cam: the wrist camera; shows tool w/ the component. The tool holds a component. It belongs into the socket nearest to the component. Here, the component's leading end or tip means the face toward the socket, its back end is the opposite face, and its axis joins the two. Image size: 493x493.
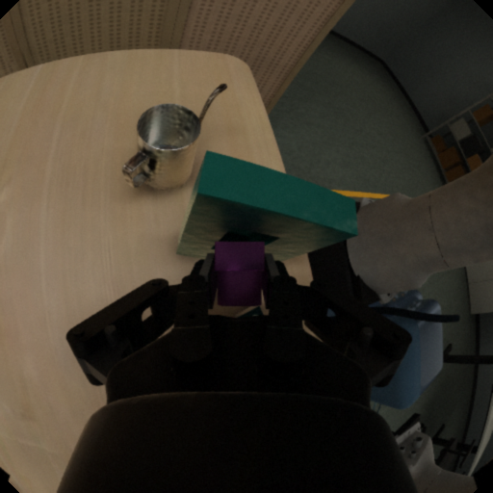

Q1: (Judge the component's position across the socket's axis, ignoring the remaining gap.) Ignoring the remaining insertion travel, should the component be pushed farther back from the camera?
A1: Yes.
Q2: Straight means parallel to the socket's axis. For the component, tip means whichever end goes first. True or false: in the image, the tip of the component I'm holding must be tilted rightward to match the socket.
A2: True
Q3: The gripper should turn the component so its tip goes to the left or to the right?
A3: So the tip goes to the right.
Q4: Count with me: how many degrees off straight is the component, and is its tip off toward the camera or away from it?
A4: 5.3 degrees, toward the camera.
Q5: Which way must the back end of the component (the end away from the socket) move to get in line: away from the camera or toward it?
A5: Toward it
